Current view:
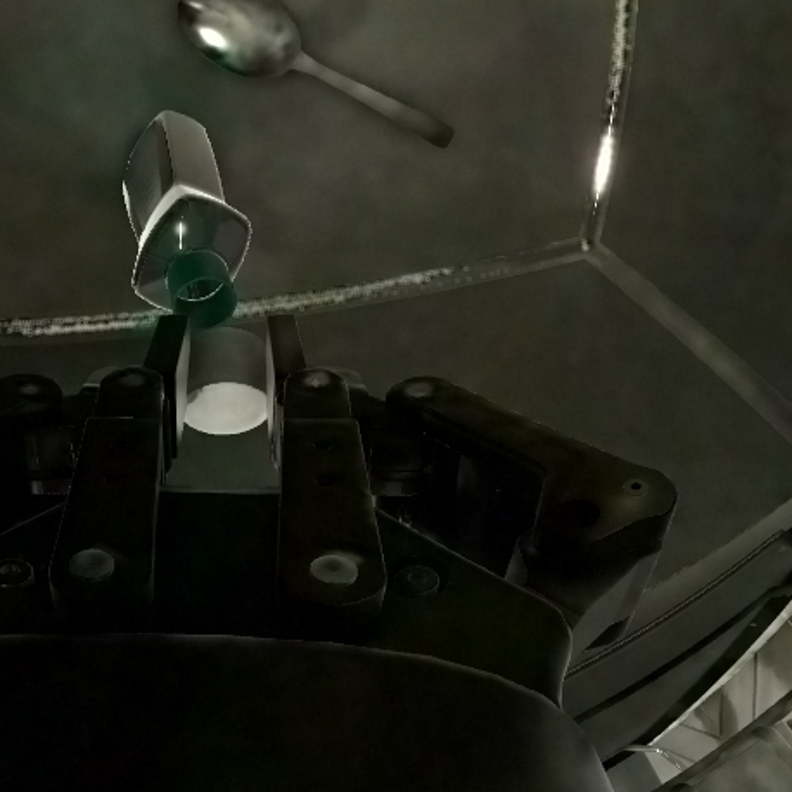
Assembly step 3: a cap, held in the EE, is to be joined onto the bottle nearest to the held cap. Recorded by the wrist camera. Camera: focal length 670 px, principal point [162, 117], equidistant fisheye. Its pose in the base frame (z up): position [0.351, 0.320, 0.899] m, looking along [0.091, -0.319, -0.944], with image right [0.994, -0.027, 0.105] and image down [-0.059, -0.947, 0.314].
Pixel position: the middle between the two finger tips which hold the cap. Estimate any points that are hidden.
[225, 356]

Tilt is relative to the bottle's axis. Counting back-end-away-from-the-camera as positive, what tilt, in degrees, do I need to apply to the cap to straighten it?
-9 degrees

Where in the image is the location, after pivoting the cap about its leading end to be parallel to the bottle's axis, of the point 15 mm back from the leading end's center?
[234, 393]

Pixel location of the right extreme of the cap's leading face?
[267, 349]

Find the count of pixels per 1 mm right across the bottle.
3.3

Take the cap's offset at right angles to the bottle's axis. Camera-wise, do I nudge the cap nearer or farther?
farther

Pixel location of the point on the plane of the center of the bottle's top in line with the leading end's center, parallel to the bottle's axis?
[204, 292]

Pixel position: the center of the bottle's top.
[204, 304]

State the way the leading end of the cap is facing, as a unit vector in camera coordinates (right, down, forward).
[0.04, -0.49, 0.87]

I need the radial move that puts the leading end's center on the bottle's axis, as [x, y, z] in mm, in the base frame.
[-0.1, -4.4, 0.0]

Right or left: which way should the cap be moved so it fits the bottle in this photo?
left

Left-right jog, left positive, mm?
1.1 mm

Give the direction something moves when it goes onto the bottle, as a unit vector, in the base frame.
[0.00, 0.00, -1.00]

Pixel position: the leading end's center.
[223, 356]

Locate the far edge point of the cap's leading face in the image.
[232, 381]

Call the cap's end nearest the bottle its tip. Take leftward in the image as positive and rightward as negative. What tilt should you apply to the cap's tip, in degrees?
11°

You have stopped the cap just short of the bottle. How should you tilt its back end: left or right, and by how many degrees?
Right, 11°

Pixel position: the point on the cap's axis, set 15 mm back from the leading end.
[225, 401]
